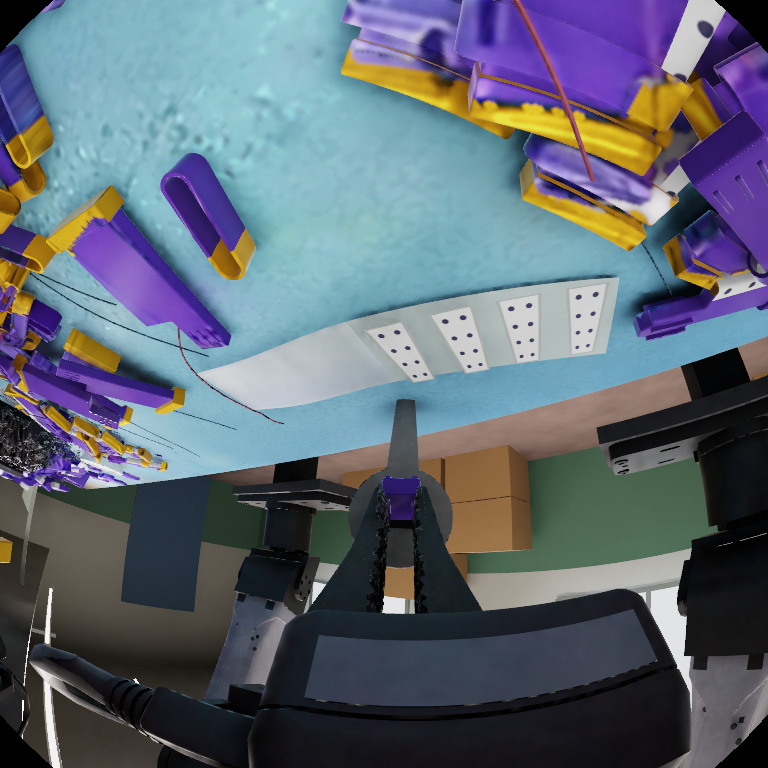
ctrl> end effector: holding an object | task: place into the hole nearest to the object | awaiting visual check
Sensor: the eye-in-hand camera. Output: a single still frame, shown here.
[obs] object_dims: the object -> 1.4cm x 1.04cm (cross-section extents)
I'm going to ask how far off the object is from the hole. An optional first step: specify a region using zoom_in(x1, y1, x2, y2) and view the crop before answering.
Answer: zoom_in(350, 480, 450, 580)
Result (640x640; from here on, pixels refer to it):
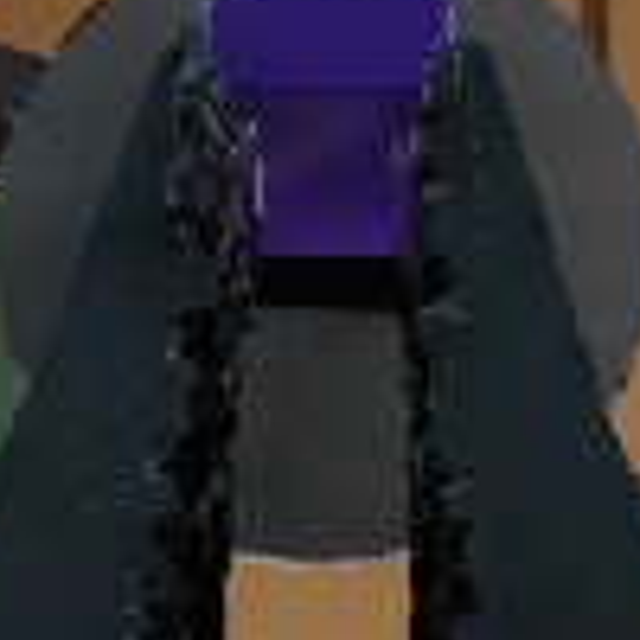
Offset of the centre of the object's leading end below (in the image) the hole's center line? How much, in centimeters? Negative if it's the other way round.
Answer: 0.06
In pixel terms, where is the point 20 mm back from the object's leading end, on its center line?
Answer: (326, 67)
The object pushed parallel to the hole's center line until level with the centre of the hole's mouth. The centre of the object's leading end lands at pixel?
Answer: (330, 243)
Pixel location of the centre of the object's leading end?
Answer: (329, 210)
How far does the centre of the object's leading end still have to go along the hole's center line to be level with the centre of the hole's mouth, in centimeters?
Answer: Can't tell exactly when looking along the axis: probably 1.10 to 2.90 cm. A side view would help.
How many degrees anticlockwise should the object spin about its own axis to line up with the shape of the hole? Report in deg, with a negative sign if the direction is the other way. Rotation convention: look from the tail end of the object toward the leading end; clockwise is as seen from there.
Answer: -1
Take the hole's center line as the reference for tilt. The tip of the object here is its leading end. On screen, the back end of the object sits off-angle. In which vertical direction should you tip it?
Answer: Down
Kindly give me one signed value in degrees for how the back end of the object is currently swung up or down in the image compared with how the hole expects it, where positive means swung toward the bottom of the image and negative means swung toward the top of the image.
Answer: -18°
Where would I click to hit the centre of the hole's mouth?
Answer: (324, 235)
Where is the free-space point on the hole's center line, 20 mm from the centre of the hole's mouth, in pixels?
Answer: (321, 203)
